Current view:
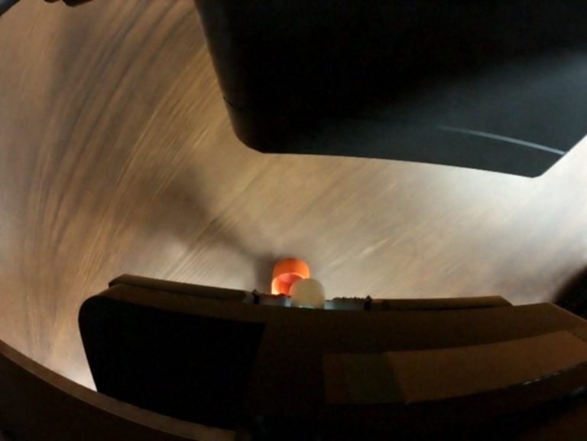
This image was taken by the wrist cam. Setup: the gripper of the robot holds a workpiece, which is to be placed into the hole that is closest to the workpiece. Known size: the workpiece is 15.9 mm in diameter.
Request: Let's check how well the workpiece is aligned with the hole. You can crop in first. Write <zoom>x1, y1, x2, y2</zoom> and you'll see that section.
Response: <zoom>260, 240, 370, 350</zoom>
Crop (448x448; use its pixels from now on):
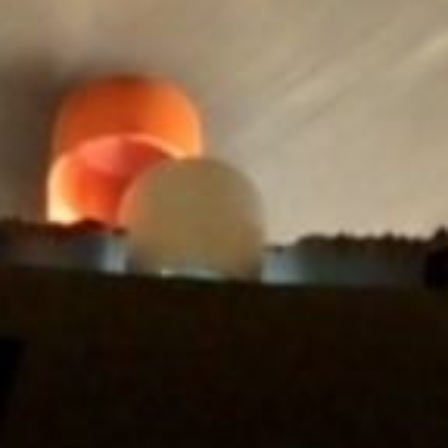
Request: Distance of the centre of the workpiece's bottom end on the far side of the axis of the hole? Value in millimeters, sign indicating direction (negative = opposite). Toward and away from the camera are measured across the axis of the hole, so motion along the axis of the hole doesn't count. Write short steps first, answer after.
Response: Leading end at [192, 217], hole at [124, 187]
Gap along the axis ≈ 12.9 mm
Pushed straight in, it lands at [190, 137]
Its miss has a component of 51.0 px toward the camera
Scale that way ≈ 6.09 px/mm
Offset = 51.0 / 6.09 = 8.4 mm
So: -8.4
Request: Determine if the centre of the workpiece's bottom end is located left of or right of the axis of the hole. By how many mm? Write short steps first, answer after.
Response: Leading end at [192, 217], hole at [124, 187]
Gap along the axis ≈ 12.9 mm
Pushed straight in, it lands at [190, 137]
Its miss has a component of 65.4 px right
Scale that way ≈ 8.45 px/mm
Offset = 65.4 / 8.45 = 7.7 mm
So: Right, 7.7 mm
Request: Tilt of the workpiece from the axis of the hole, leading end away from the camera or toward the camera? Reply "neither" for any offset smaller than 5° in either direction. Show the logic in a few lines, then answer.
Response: If it were straight, the workpiece would be seen about 46° from end-on
It's seen about 32° from end-on
Its rear end leans 46 - 32 = 14° toward the camera, so its leading end points away from the camera
So: Away
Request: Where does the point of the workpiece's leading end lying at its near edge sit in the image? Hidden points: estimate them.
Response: [194, 153]
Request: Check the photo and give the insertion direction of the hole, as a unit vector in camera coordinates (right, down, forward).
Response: [0.02, -0.52, 0.85]
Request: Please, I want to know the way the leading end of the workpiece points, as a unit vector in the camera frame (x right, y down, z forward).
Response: [0.05, -0.30, 0.95]
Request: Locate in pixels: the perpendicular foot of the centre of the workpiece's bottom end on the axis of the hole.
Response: [121, 267]
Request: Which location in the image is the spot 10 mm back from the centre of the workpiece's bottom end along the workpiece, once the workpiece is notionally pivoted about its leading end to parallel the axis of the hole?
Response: [193, 287]
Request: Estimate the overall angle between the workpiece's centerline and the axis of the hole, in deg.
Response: 14°
